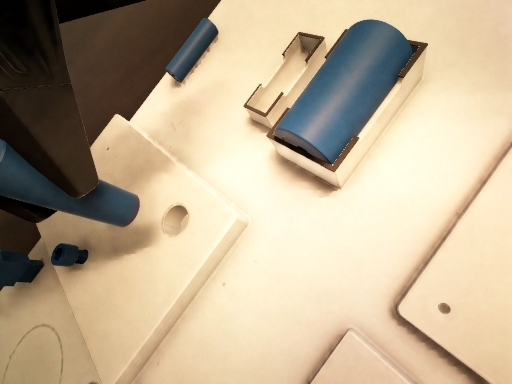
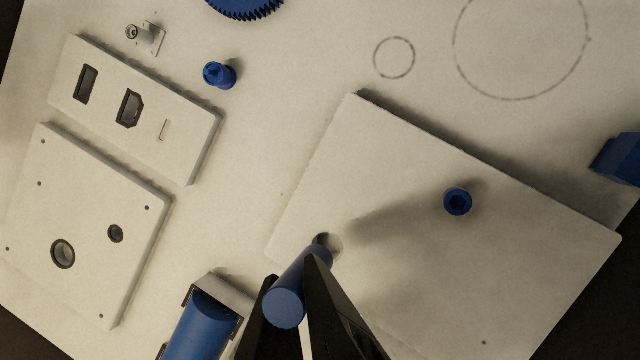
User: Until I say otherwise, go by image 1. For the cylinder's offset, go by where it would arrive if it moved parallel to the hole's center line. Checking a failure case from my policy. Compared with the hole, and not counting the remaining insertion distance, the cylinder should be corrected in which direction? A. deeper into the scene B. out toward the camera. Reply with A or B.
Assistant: B
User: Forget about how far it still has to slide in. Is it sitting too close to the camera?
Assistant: No
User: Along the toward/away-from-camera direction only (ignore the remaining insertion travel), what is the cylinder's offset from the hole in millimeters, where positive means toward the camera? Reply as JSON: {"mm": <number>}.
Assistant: {"mm": -1.5}
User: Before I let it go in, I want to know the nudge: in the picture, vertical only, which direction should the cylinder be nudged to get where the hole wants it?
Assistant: Up
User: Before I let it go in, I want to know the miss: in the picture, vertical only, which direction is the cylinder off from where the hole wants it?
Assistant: Down
